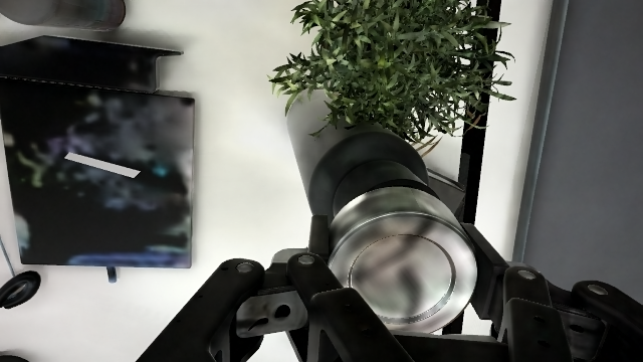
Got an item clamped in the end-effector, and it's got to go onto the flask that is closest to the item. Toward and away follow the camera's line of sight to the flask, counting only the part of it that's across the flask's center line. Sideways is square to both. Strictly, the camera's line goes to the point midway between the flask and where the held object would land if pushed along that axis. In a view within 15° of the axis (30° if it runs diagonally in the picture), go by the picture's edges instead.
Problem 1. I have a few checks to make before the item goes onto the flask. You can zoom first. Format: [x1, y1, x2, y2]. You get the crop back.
[270, 122, 510, 362]
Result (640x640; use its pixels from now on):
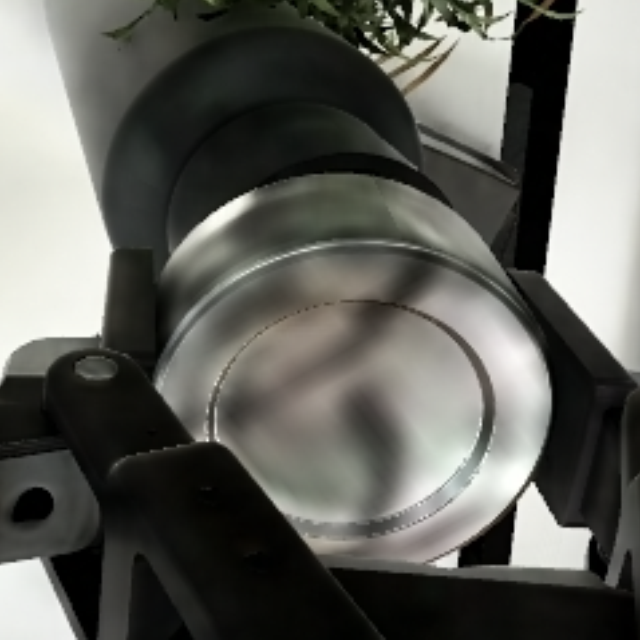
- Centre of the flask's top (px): (334, 284)
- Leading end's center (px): (324, 338)
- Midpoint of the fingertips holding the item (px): (314, 299)
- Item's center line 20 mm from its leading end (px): (347, 414)
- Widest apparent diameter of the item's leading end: 365 px
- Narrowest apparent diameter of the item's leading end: 310 px
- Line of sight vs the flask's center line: 33°
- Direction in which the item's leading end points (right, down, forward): [0.02, -0.37, 0.93]
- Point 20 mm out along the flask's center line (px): (376, 342)
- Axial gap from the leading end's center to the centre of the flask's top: 17 mm
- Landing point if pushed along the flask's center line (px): (292, 288)
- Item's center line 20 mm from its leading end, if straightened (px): (370, 409)
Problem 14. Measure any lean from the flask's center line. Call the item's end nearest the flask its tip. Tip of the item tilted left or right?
Right
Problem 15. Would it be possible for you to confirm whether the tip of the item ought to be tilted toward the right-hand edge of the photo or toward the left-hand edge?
It ought to be tilted toward the left-hand edge.
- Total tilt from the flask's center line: 10°
